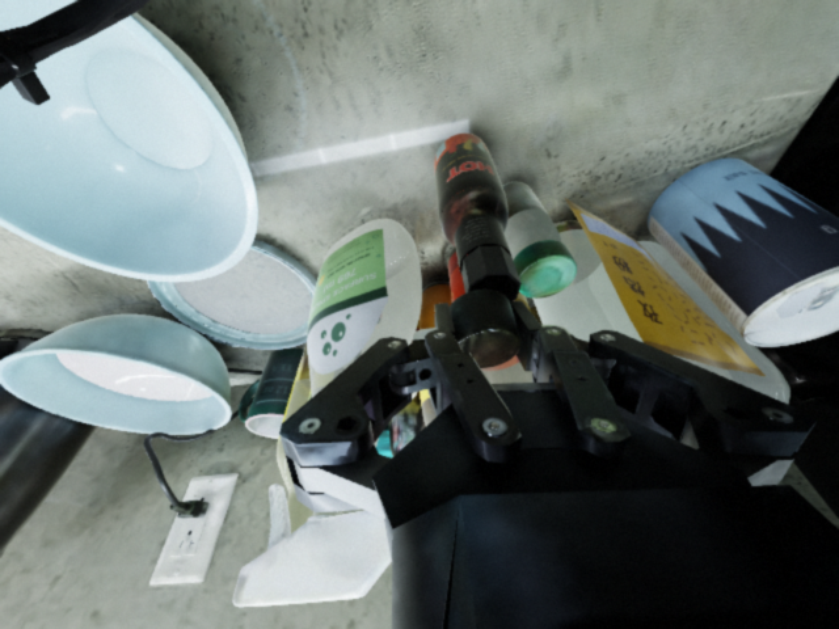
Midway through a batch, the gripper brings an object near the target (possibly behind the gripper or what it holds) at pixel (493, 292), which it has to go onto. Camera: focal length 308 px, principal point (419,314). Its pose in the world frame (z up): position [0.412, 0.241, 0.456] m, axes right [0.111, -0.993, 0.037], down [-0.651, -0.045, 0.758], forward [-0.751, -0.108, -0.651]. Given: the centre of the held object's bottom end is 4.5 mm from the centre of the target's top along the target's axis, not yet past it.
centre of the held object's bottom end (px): (478,312)
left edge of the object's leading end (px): (447,319)
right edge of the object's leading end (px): (510,304)
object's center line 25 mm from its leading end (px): (486,350)
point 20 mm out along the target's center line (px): (501,321)
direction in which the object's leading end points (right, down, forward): [-0.03, -0.75, 0.67]
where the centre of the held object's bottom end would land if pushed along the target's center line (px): (476,305)

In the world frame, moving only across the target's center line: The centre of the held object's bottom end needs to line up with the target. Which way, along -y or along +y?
-y

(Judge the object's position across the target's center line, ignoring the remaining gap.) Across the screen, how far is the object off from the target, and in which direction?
10 mm to the left

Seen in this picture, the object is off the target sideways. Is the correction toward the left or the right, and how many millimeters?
Toward the right, 10 mm

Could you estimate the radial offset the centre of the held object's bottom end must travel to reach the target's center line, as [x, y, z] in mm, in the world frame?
[10.9, -6.0, 0.0]

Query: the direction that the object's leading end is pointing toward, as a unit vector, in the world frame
[-0.02, 0.00, -1.00]

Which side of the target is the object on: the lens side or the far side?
the far side

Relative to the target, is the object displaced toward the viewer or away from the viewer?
Away from the viewer
